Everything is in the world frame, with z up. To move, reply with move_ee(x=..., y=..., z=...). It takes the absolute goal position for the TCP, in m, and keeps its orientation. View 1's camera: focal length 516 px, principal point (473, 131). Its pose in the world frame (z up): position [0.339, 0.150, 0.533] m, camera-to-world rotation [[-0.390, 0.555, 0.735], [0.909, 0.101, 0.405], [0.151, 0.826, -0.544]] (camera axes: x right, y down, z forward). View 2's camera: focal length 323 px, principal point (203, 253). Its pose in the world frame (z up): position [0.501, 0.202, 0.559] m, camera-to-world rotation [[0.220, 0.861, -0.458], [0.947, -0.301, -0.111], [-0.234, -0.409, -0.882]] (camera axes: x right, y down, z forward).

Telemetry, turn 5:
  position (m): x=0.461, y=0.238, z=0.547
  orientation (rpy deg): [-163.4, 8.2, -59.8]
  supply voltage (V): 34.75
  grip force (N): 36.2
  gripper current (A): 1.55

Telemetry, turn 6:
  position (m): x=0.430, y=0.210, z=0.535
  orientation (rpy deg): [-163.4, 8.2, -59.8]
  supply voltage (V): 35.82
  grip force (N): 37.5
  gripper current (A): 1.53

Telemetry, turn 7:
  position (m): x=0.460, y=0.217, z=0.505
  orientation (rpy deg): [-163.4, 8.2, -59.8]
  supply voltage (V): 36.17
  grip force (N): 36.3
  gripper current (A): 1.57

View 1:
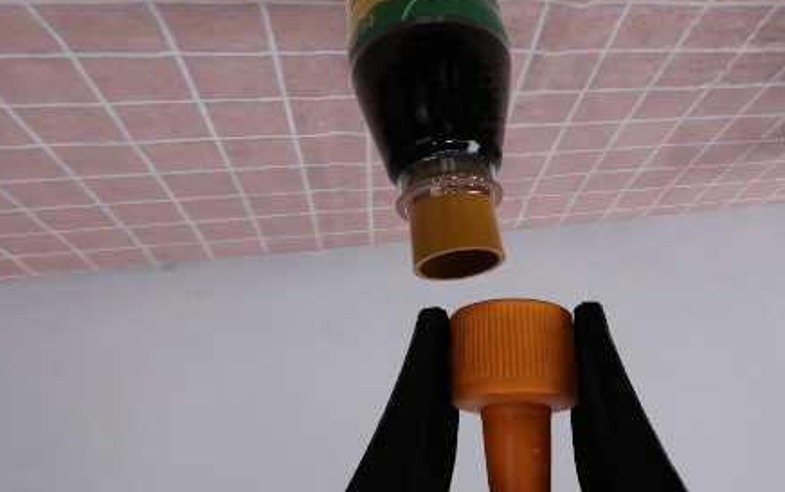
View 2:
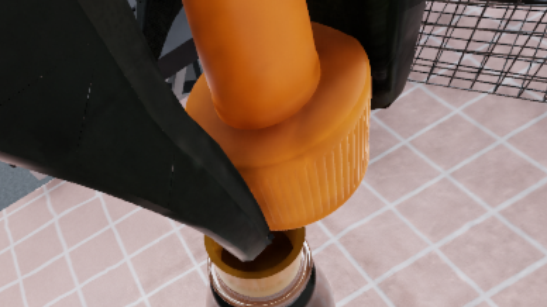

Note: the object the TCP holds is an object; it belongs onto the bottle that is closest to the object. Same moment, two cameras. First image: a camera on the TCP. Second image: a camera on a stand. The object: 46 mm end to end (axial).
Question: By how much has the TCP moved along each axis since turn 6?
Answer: x=0.030, y=0.007, z=-0.030
